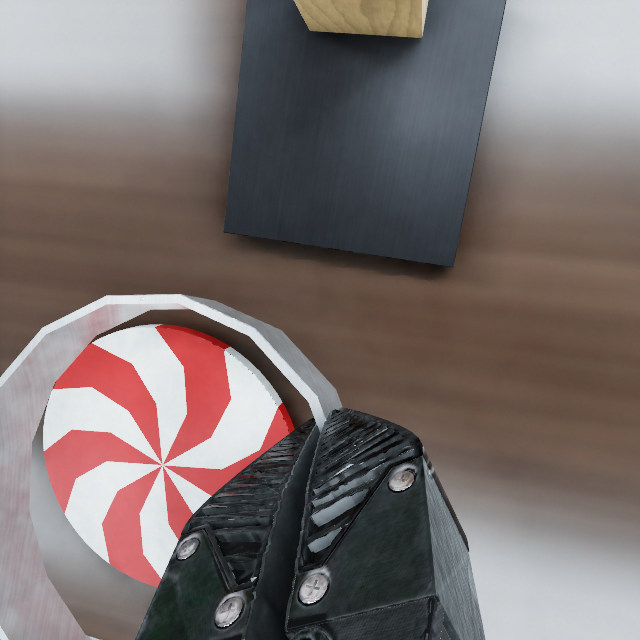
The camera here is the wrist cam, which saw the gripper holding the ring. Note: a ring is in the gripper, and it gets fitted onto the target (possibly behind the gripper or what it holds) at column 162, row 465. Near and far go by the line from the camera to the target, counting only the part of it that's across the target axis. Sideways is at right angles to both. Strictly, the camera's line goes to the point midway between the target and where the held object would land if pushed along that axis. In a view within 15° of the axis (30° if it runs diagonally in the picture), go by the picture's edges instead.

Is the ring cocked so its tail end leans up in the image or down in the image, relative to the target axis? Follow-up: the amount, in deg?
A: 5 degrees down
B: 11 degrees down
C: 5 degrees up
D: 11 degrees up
D

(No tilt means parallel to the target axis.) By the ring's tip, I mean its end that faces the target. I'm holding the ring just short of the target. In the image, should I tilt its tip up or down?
Up

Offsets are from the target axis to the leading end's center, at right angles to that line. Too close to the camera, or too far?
Too close.

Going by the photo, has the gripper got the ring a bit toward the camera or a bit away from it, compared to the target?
A bit toward the camera, 31 mm.

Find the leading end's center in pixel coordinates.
(177, 491)

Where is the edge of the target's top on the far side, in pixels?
(82, 539)

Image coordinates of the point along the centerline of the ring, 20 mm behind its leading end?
(142, 510)

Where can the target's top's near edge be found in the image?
(257, 377)

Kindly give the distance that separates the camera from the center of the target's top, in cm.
23.9 cm

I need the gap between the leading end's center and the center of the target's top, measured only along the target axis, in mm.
40 mm

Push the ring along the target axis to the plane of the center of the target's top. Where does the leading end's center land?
(222, 446)
